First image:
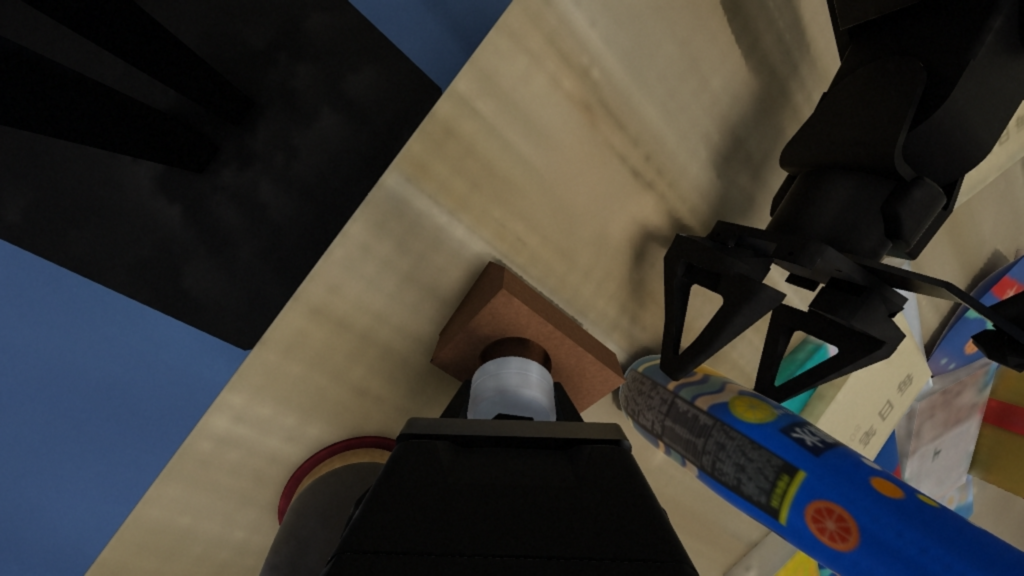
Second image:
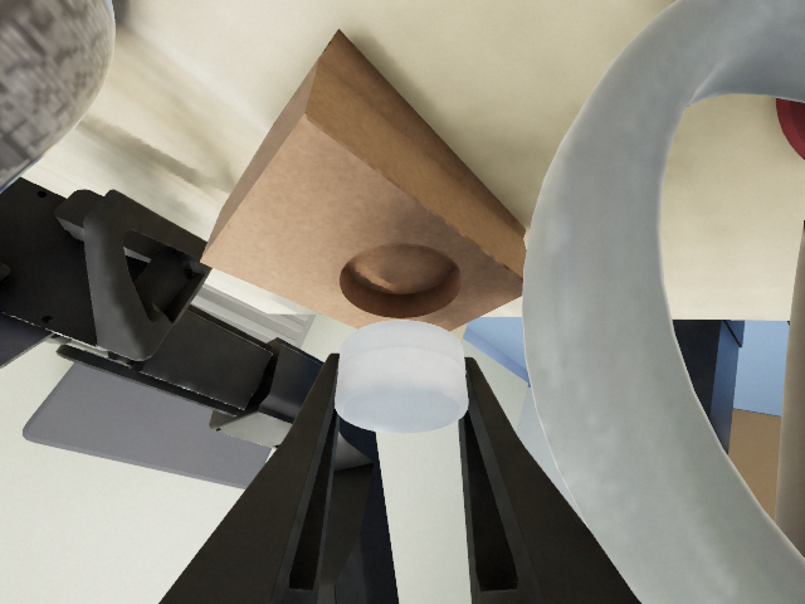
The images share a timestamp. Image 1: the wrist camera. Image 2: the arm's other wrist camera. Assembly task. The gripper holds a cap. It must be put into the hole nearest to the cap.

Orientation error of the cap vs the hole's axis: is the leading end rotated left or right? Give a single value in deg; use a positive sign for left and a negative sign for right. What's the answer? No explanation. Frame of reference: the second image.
0
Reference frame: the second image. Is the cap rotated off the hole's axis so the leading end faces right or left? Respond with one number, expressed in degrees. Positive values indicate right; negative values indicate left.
0
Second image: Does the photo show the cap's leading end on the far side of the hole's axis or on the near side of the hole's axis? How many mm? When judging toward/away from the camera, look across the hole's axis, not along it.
8 mm to the far side
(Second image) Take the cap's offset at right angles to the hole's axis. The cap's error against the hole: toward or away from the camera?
Away
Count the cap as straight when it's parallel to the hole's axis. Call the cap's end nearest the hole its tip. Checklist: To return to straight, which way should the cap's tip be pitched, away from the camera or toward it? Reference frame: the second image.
The tip should be pitched 4° toward the camera.
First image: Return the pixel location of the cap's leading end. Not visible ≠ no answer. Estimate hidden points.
[512, 385]
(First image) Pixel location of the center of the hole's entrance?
[514, 366]
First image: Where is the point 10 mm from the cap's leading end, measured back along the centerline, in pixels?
[512, 401]
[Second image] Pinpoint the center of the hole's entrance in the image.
[400, 285]
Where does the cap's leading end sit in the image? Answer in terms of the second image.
[401, 354]
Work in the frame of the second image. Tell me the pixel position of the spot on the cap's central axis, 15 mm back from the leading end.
[401, 396]
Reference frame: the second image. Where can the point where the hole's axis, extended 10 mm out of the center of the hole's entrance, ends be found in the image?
[400, 309]
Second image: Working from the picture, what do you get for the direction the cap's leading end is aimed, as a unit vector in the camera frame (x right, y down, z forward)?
[0.00, -0.78, 0.62]
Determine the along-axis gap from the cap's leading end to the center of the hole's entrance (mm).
23
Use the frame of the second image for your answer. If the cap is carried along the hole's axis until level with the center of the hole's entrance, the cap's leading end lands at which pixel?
[401, 299]
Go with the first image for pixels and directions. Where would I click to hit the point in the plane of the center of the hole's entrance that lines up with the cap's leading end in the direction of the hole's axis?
[513, 355]
